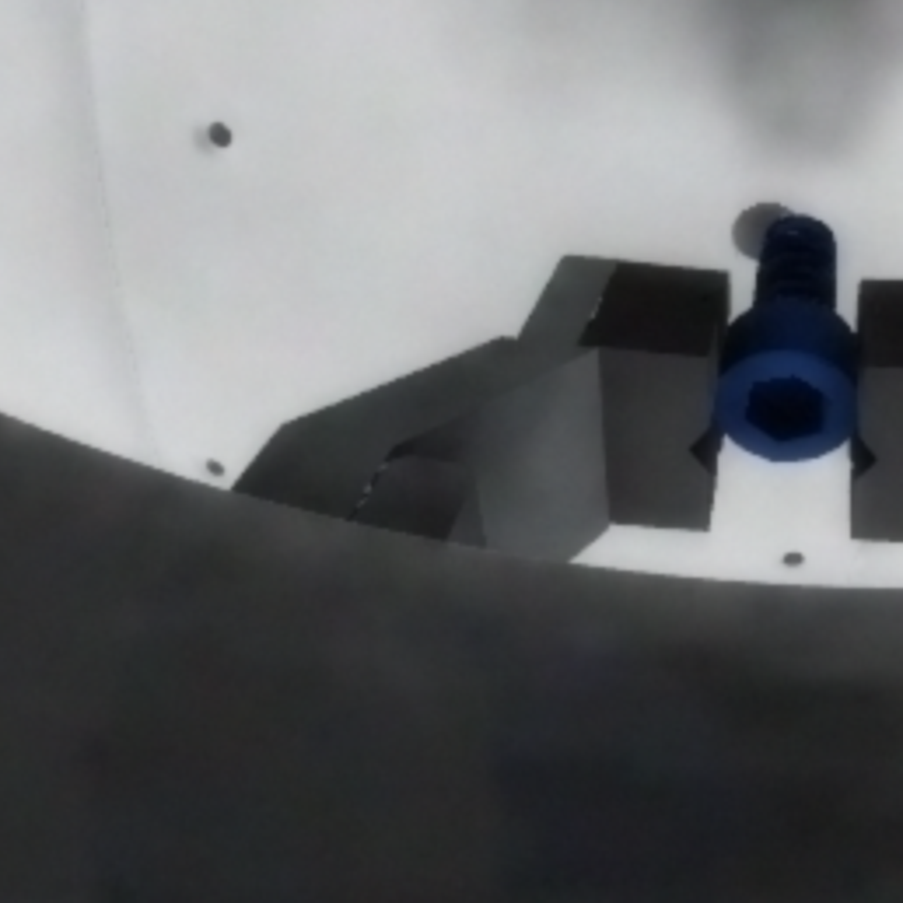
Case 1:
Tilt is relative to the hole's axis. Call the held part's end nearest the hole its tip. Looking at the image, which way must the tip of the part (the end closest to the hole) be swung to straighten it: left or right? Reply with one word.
left
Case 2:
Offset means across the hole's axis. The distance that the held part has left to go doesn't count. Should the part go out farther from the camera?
Yes
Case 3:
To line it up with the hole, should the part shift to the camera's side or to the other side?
the other side
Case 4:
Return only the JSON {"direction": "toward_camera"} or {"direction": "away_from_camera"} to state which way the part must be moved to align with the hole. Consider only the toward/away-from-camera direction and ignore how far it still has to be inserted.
{"direction": "away_from_camera"}
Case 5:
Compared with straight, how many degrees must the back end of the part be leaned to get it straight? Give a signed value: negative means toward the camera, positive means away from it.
+4°
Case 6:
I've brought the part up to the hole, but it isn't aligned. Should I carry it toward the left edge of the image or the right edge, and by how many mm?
The left edge, 3.4 mm
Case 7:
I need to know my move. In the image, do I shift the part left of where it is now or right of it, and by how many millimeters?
Left of it, 3.4 mm
